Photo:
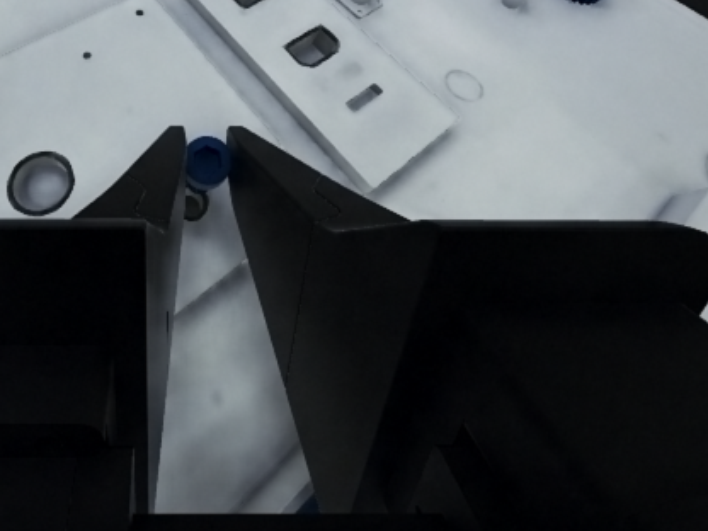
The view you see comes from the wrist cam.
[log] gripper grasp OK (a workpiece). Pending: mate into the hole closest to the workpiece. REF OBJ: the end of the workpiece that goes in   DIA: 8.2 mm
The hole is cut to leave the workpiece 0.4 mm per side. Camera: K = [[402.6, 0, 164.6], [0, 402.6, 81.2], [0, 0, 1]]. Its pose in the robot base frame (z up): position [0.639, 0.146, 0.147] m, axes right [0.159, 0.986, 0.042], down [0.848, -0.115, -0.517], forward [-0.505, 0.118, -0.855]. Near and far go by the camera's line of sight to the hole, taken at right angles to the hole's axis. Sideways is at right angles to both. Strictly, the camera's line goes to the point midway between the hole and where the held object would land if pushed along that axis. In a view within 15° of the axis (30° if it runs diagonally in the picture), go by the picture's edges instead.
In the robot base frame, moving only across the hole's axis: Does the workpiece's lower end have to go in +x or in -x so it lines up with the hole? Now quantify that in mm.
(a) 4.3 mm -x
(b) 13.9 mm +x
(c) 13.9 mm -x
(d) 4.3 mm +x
d
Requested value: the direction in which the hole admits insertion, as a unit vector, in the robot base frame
[0.00, 0.00, -1.00]
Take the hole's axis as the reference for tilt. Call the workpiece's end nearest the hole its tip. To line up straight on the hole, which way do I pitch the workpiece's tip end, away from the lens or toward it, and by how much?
Toward the lens, 6°
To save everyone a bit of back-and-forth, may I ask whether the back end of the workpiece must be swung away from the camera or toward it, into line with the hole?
Away
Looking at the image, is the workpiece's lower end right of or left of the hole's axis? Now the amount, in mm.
0.5 mm right
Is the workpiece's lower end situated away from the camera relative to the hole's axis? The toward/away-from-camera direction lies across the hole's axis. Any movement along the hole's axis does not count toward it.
Yes
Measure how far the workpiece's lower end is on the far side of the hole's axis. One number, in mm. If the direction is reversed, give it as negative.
5.3
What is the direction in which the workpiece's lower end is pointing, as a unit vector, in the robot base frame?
[-0.10, 0.05, -0.99]
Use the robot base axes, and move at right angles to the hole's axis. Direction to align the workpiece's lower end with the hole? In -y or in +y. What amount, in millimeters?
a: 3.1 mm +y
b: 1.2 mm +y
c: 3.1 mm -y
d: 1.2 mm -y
c
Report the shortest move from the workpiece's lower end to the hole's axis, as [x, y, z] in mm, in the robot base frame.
[4.3, -3.1, 0.0]
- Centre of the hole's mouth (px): (189, 201)
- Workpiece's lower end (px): (198, 181)
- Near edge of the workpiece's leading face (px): (194, 193)
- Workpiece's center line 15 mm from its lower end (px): (203, 170)
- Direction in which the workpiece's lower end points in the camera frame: [-0.01, 0.42, 0.91]
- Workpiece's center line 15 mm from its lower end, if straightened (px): (204, 165)
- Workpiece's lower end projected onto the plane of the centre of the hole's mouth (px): (196, 186)
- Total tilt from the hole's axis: 6°
